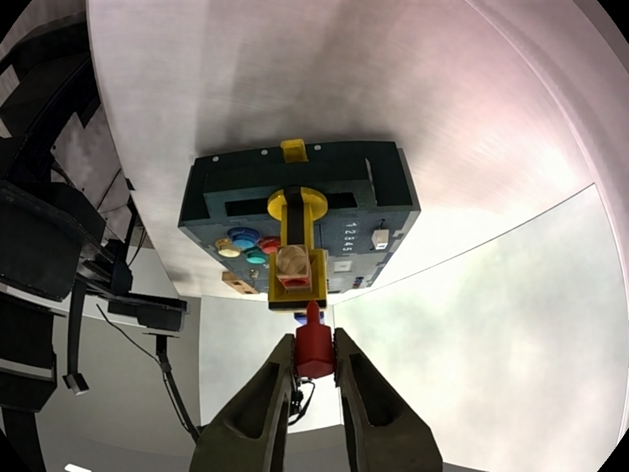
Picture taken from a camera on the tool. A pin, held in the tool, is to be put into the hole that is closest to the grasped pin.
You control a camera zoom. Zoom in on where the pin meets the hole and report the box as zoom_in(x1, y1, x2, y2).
zoom_in(250, 250, 350, 350)
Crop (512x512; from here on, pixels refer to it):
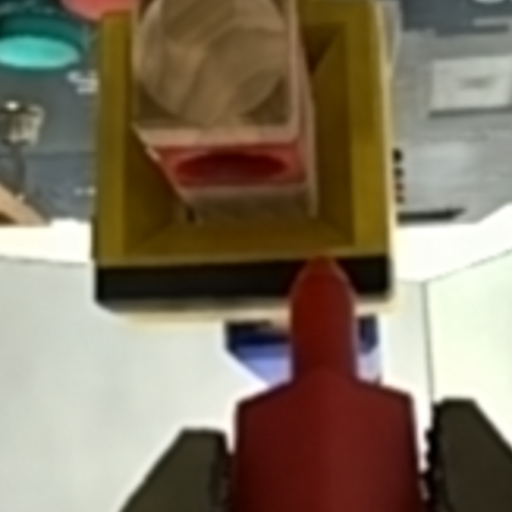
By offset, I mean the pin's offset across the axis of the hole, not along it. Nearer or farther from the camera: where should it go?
nearer
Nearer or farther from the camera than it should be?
farther
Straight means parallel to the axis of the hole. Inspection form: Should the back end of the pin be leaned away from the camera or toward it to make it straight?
The back end should be leaned 36° away from the camera.
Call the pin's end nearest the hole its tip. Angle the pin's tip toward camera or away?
toward
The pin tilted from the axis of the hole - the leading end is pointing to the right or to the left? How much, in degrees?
right, 1 deg
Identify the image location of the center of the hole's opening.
(230, 166)
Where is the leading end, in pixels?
(321, 264)
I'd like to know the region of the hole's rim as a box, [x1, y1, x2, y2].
[177, 153, 283, 178]
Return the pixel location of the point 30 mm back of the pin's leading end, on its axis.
(328, 489)
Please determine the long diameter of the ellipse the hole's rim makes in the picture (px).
106 px
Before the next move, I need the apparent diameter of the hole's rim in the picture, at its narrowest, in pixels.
25 px
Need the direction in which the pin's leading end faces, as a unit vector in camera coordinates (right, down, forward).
[-0.03, -0.50, 0.87]
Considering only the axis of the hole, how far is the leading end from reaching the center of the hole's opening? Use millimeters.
10.7 mm
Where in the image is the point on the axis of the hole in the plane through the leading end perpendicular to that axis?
(232, 263)
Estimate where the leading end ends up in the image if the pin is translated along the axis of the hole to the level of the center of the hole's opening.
(317, 169)
